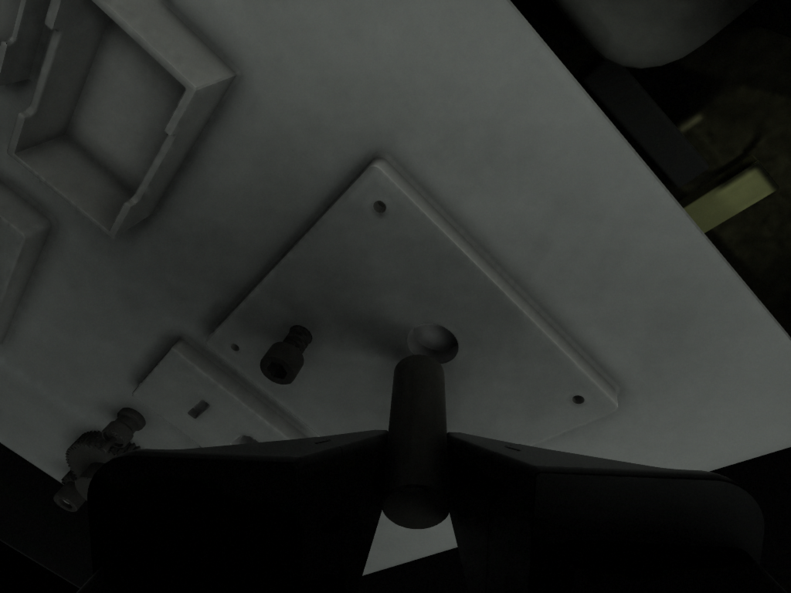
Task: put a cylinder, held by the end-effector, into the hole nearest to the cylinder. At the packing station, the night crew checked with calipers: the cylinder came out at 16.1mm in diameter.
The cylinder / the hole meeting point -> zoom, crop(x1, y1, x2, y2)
crop(300, 220, 560, 480)
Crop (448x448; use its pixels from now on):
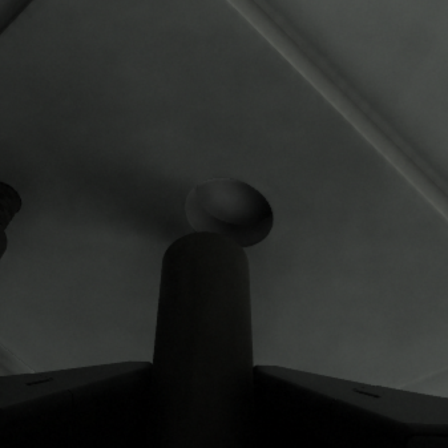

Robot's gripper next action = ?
Swing the cylinder's back end 11° left and 7° farther from the camera, pivoting on its leading end. Move the cylinder 0.12 cm right and 0.29 cm closer to the camera. Then slide it straight in.

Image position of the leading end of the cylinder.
[205, 264]

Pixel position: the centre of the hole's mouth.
[228, 214]

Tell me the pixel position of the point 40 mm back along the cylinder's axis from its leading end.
[201, 441]

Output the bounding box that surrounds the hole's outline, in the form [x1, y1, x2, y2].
[185, 178, 272, 247]

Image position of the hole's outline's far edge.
[218, 245]

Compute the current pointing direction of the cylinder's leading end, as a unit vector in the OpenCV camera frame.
[0.06, -0.51, 0.86]

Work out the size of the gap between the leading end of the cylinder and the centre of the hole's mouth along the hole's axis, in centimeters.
1.21 cm

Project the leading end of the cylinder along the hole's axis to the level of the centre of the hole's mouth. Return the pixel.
[219, 223]
